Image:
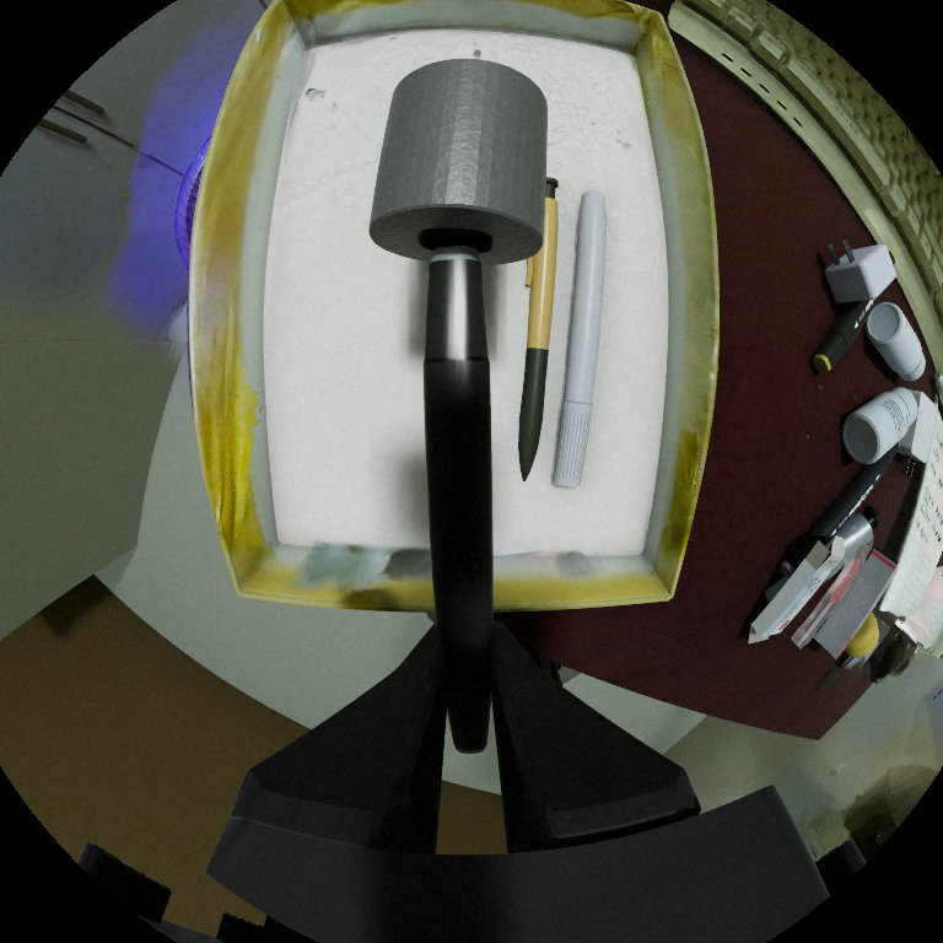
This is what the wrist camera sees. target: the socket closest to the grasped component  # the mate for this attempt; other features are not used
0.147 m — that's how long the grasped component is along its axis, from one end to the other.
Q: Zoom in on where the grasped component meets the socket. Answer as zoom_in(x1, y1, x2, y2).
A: zoom_in(310, 180, 690, 560)
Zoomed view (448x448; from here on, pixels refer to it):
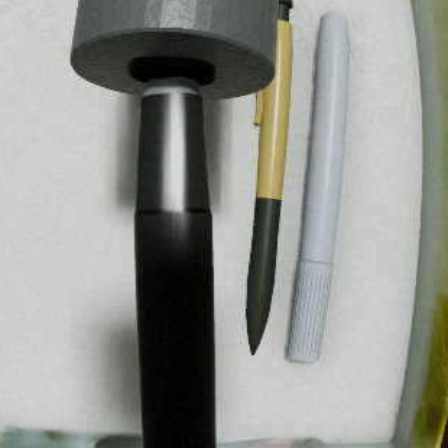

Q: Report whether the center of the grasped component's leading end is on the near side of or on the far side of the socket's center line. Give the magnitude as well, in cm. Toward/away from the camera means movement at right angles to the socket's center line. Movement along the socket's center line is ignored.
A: Far side, 0.16 cm

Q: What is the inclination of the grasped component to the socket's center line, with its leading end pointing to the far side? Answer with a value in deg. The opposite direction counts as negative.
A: 1

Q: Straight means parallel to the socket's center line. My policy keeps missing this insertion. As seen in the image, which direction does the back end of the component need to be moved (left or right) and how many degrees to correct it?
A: Left, 5 degrees

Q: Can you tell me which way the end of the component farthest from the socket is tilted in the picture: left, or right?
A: Right
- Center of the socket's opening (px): (171, 72)
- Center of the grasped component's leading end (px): (171, 85)
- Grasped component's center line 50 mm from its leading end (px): (177, 341)
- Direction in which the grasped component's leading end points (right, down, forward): [-0.02, -0.97, -0.23]
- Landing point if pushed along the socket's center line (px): (172, 75)
